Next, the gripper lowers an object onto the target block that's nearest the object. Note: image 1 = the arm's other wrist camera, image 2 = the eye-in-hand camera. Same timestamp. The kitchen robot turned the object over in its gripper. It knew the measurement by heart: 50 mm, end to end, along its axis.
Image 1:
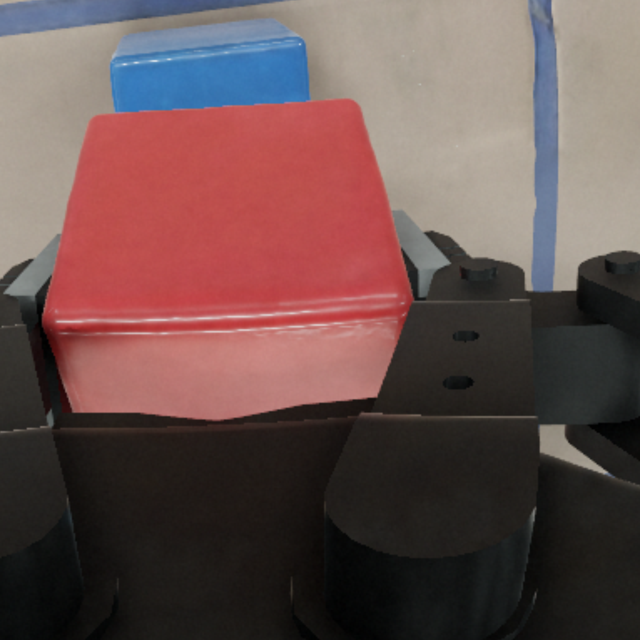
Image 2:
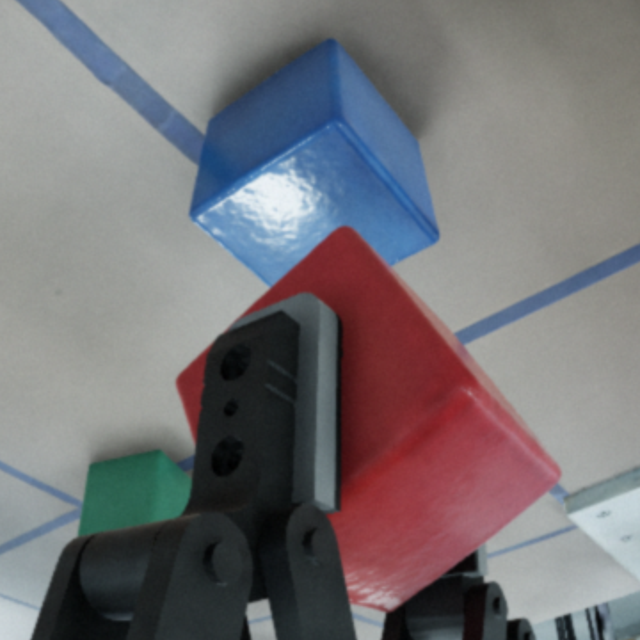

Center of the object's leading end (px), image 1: [230, 203]
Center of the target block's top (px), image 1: [217, 147]
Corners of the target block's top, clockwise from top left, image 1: [107, 62], [305, 39], [319, 225], [132, 248]
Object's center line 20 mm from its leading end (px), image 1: [232, 278]
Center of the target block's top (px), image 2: [317, 230]
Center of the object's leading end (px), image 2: [320, 352]
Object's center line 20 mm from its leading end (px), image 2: [357, 413]
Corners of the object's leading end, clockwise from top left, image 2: [168, 377], [341, 216], [450, 331], [305, 455]
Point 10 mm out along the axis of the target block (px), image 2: [318, 255]
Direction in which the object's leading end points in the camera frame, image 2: [-0.41, -0.61, 0.67]
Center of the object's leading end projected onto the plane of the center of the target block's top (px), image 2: [317, 231]
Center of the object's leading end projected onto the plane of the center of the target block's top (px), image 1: [216, 146]
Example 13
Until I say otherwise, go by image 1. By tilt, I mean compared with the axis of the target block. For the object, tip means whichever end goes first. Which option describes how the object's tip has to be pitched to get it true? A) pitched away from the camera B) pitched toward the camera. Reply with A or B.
A
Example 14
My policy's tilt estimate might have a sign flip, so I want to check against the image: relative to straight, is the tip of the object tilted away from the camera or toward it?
The tip is tilted toward the camera.
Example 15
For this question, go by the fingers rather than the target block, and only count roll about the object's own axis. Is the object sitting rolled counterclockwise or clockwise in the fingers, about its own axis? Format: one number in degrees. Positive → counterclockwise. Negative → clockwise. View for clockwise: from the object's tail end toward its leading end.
-1
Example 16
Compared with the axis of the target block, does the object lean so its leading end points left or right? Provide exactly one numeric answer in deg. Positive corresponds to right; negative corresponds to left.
+8
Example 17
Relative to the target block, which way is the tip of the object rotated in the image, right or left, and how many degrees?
Right, 8 degrees
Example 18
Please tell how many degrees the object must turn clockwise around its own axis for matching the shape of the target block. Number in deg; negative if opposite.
-1
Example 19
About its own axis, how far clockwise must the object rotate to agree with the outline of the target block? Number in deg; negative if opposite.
-1
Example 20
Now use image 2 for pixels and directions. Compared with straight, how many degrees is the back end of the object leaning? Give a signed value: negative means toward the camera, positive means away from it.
-8°
